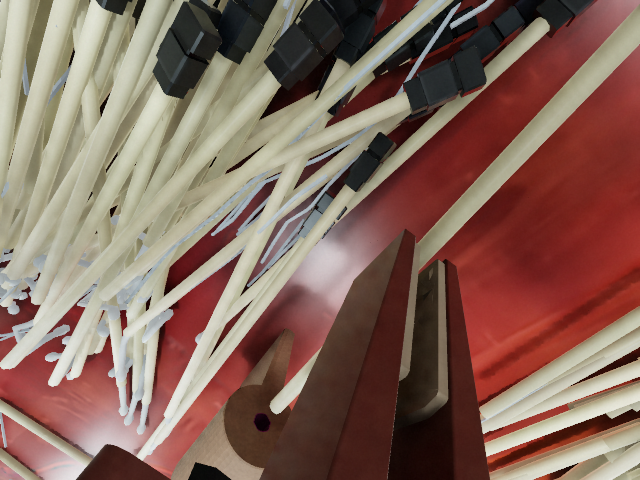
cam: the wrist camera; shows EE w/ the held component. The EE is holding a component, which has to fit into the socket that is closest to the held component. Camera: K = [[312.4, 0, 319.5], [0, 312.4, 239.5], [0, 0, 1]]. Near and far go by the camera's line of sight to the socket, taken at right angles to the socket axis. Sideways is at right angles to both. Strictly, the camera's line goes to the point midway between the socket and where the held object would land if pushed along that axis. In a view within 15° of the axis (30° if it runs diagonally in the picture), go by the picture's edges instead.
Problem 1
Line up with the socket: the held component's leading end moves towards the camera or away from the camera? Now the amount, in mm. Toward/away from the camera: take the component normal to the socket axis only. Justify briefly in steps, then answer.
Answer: Leading end at x=275, y=407, socket at x=262, y=422
Gap along the axis ≈ 6.8 mm
Pushed straight in, it lands at x=266, y=417
Its miss has a component of 6.8 px away from the camera
Scale that way ≈ 2.41 px/mm
Offset = 6.8 / 2.41 = 2.8 mm
Answer: towards, 2.8 mm

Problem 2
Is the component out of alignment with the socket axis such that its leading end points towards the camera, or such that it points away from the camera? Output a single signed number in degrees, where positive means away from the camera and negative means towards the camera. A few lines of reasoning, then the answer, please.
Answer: Leading end at x=275, y=407
50 mm back along its center line: x=360, y=317
If it were straight, that would be at x=358, y=315
The difference has a component of 0.4 px towards the camera
At about 1.58 px/mm, that's 0.4 / 1.58 = 0.3 mm
Its tail end leans asin(0.3 / 50) = 0° that way
Answer: 0

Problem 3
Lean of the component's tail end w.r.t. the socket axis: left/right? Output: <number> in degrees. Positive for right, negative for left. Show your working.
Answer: Leading end at x=275, y=407
50 mm back along its center line: x=360, y=317
If it were straight, that would be at x=358, y=315
The difference has a component of 2.9 px right
At about 3.47 px/mm, that's 2.9 / 3.47 = 0.8 mm
Its tail end leans asin(0.8 / 50) = 1° that way, so its leading end points left
Answer: 1

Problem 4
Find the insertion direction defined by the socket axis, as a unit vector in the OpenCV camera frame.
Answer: [-0.55, 0.75, 0.37]

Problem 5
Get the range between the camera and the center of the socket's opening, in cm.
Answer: 13.1 cm

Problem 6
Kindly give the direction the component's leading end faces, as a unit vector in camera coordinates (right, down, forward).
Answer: [-0.56, 0.74, 0.38]
